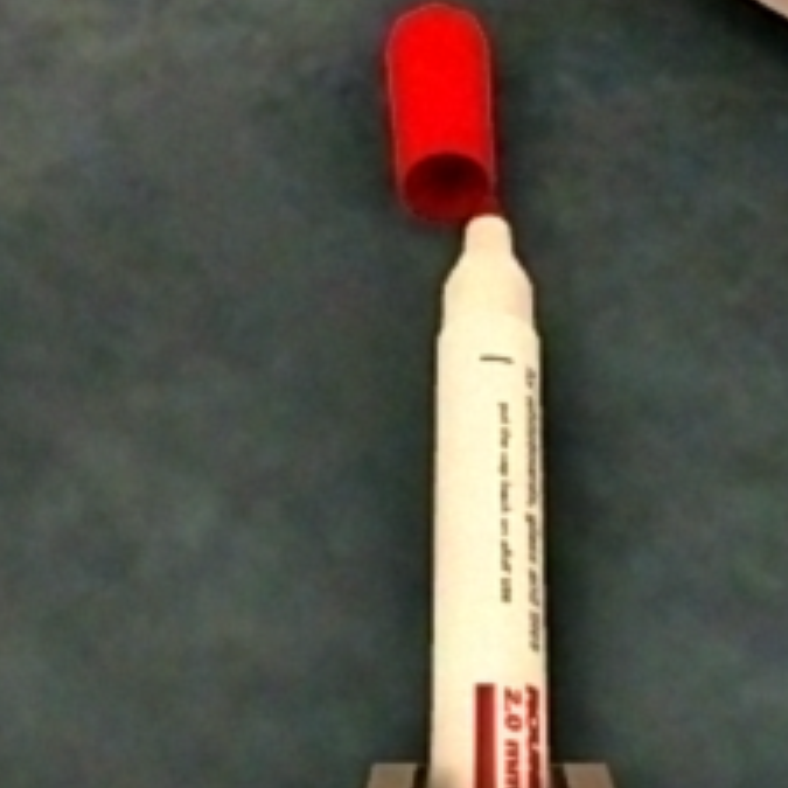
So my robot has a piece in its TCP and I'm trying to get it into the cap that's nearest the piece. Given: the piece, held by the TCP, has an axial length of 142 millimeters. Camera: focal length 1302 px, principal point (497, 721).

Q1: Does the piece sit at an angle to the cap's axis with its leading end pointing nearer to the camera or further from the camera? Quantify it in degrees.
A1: 3° nearer

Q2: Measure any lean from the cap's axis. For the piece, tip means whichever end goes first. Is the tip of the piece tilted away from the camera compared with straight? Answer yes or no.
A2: no

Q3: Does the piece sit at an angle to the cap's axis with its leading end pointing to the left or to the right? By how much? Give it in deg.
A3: 4° right

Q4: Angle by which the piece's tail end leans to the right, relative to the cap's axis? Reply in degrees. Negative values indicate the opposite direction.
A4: -4

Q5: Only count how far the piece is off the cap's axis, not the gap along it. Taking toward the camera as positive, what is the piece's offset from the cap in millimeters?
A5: 7.6 mm

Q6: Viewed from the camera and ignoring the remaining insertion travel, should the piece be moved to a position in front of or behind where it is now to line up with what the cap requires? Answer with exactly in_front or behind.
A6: behind
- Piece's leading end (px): (487, 199)
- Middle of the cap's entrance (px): (447, 187)
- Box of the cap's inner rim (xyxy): [405, 153, 488, 219]
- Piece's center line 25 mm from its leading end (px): (488, 336)
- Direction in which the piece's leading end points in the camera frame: [-0.01, -0.93, 0.36]
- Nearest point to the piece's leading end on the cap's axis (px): (450, 240)
